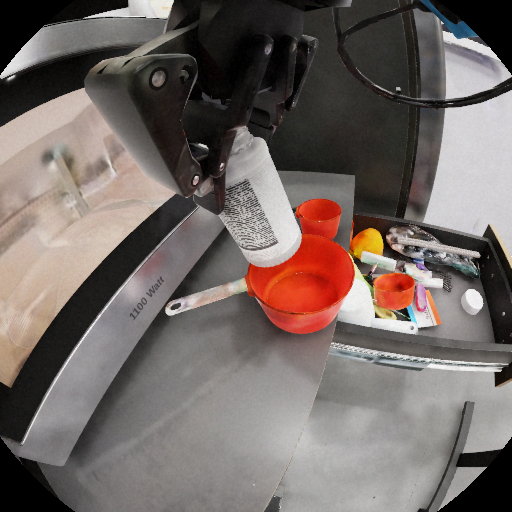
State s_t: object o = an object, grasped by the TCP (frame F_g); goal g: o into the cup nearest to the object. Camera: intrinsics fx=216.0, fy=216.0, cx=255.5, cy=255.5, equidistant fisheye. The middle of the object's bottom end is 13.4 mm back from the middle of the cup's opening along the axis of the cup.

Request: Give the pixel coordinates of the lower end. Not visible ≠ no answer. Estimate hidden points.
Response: (273, 245)

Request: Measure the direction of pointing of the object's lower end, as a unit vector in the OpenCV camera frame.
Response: [0.39, 0.63, 0.67]

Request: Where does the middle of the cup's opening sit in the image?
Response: (300, 267)

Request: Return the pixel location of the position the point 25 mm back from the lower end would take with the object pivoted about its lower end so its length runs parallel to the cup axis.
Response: (269, 221)

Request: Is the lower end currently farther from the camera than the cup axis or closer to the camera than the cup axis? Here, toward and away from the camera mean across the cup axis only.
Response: Farther

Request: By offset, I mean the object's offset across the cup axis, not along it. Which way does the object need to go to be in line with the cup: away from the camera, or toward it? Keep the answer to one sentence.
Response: It needs to go toward the camera.

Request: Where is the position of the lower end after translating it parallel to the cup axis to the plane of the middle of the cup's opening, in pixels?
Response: (275, 256)

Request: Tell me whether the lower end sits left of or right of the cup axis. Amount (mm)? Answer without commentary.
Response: 21.4 mm left

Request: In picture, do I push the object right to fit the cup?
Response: Yes

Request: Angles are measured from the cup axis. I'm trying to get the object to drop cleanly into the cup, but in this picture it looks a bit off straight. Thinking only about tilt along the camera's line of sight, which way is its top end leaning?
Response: Toward the camera

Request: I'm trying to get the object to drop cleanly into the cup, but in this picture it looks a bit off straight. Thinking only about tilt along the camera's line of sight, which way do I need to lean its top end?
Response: Away from the camera

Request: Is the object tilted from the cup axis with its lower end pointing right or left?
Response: Right

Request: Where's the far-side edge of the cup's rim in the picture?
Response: (295, 235)

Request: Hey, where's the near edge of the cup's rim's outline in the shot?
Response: (306, 312)

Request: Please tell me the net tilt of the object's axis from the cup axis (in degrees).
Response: 13

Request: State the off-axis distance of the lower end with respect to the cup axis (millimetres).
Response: 27.8
